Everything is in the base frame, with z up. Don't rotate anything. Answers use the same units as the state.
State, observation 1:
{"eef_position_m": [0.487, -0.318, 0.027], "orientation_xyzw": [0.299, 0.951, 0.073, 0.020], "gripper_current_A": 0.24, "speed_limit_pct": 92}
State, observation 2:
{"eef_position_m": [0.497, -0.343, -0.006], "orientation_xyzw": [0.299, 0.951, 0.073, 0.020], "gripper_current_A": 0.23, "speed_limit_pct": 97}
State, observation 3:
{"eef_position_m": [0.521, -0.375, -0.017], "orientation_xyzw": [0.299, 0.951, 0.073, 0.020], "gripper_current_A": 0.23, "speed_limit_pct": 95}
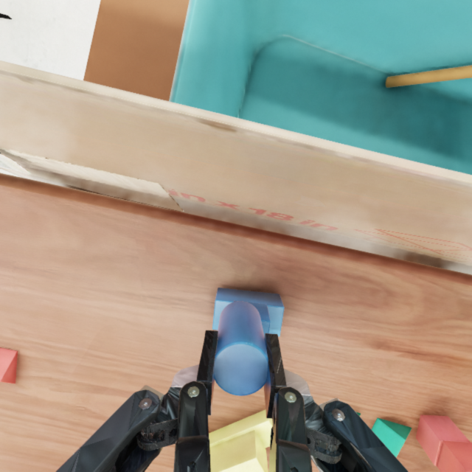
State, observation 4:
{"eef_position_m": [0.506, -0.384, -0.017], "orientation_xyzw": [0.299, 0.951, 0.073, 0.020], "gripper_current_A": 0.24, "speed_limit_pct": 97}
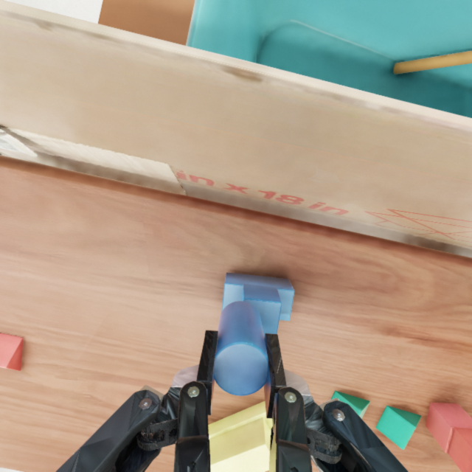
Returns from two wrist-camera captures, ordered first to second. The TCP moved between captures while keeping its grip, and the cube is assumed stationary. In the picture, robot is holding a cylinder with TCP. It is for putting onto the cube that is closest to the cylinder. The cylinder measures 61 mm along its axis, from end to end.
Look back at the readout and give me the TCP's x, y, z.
[0.506, -0.384, -0.017]

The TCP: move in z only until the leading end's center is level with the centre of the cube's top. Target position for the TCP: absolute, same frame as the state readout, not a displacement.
[0.506, -0.384, -0.022]

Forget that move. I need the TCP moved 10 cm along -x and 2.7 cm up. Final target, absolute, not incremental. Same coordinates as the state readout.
[0.406, -0.384, 0.010]

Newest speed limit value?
97%

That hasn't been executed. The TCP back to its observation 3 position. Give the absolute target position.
[0.521, -0.375, -0.017]
